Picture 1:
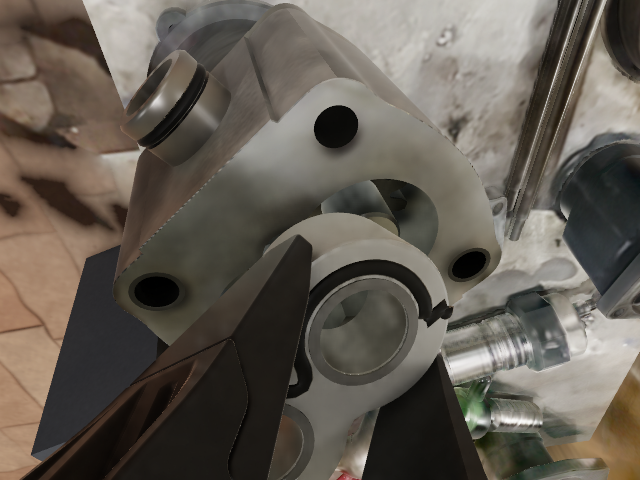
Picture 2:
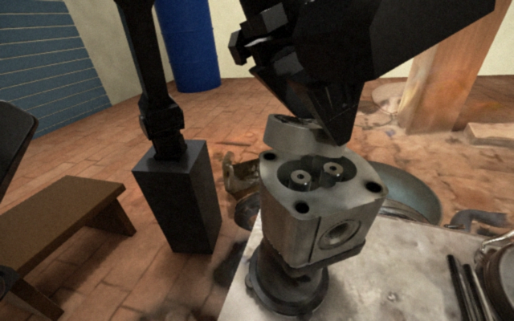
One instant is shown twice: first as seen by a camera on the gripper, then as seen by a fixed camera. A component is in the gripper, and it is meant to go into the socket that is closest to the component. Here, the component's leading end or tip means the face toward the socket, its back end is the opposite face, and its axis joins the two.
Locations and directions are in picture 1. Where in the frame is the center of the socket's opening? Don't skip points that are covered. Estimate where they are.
[325, 277]
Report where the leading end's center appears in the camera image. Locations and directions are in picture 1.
[285, 340]
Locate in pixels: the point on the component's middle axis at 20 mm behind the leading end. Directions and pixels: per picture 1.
[308, 386]
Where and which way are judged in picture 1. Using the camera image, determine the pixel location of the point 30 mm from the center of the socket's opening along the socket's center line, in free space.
[353, 360]
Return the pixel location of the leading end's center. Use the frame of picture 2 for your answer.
[303, 147]
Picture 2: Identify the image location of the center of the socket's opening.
[316, 170]
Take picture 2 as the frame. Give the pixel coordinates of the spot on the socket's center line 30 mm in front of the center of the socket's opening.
[322, 142]
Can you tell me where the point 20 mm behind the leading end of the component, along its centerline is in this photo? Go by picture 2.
[310, 125]
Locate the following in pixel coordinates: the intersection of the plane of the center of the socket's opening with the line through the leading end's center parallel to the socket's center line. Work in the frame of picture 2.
[300, 165]
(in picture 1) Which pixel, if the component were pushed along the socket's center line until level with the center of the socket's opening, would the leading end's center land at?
[274, 283]
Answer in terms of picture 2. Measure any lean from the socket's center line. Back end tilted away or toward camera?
away
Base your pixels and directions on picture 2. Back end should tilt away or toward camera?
toward
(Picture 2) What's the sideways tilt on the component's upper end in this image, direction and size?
Right, 8°
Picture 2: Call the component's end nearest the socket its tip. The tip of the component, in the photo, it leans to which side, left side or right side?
left
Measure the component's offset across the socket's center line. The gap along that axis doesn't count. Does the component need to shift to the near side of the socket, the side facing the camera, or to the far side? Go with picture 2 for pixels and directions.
near
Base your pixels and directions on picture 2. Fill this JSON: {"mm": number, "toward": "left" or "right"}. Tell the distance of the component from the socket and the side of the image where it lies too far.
{"mm": 15.0, "toward": "left"}
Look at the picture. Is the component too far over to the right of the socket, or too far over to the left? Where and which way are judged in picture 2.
left
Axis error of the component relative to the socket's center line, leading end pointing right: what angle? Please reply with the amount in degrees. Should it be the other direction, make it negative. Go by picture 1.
-9
